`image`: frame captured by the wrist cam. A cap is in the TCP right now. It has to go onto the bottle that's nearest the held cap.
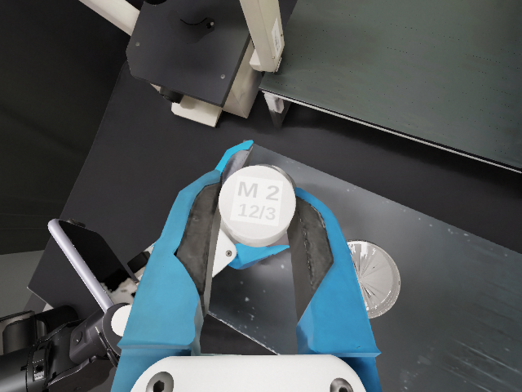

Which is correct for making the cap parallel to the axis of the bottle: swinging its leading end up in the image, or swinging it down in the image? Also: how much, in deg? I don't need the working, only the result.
Up, 13°
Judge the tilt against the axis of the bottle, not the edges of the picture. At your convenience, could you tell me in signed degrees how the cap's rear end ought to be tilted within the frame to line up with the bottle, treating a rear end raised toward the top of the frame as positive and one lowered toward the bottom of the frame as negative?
-13°
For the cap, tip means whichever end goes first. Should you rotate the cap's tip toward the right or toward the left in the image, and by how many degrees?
Toward the right, 10°
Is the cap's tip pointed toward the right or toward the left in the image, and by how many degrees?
Toward the left, 10°
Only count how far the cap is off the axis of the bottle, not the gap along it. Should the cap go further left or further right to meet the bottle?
left
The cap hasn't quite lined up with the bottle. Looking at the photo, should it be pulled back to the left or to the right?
It should be pulled back to the left.
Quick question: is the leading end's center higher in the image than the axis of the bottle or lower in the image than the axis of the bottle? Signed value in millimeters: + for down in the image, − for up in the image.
20.7
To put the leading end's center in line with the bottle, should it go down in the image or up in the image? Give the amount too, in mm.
Up, 20.7 mm
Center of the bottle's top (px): (261, 186)
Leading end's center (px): (257, 212)
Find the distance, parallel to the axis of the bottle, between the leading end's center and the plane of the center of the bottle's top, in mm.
Unclear when looking along the axis: probably 21 to 40 mm. A look from the side would settle it.
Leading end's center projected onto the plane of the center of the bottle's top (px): (265, 213)
